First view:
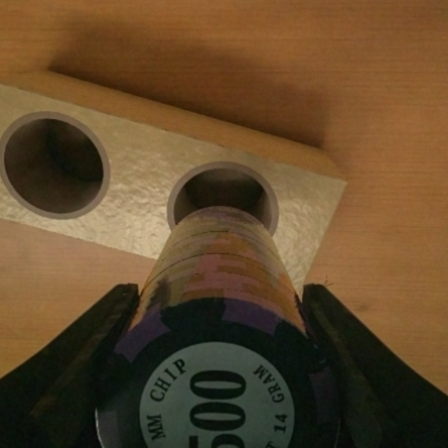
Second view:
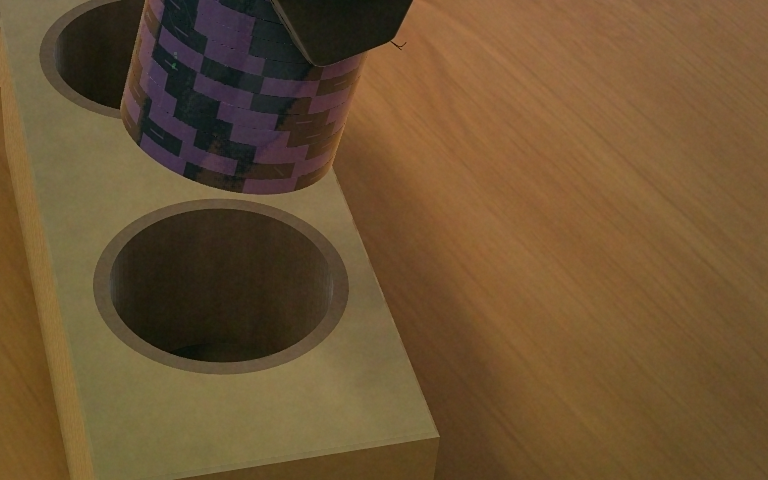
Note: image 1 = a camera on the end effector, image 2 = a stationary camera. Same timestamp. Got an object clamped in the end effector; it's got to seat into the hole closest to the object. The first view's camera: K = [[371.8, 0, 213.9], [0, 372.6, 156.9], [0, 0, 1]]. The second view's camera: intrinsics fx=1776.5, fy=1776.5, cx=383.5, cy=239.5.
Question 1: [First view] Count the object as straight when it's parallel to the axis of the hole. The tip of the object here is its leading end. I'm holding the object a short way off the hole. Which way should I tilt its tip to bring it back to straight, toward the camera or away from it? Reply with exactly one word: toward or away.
toward

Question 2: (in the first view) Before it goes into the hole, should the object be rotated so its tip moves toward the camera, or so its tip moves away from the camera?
It should be rotated so its tip moves toward the camera.

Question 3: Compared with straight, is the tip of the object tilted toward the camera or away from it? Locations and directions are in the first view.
The tip is tilted 13° away from the camera.
